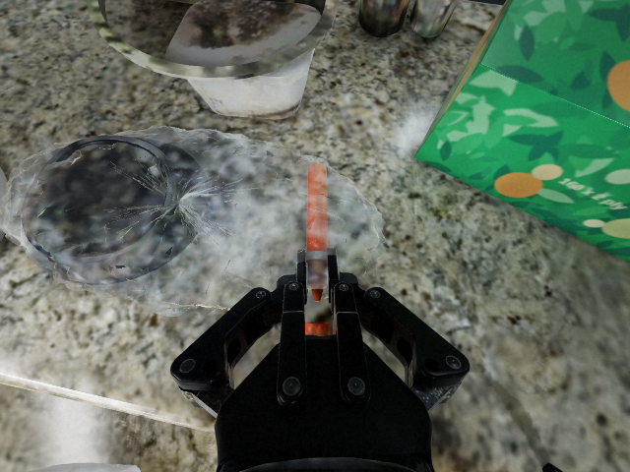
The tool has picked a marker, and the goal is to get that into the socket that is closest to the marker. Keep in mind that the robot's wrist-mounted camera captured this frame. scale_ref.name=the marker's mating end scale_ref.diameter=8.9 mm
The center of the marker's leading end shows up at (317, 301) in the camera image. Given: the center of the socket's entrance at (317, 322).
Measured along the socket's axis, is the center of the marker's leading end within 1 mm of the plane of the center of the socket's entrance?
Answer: No

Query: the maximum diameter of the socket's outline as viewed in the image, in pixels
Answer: 14

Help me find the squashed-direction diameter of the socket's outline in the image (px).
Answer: 1

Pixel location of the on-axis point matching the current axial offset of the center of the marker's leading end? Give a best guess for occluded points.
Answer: (317, 301)

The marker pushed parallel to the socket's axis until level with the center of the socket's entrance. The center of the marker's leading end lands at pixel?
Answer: (317, 323)

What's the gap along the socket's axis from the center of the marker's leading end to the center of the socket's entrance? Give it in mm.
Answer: 15.2 mm

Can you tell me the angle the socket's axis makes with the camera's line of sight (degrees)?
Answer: 85
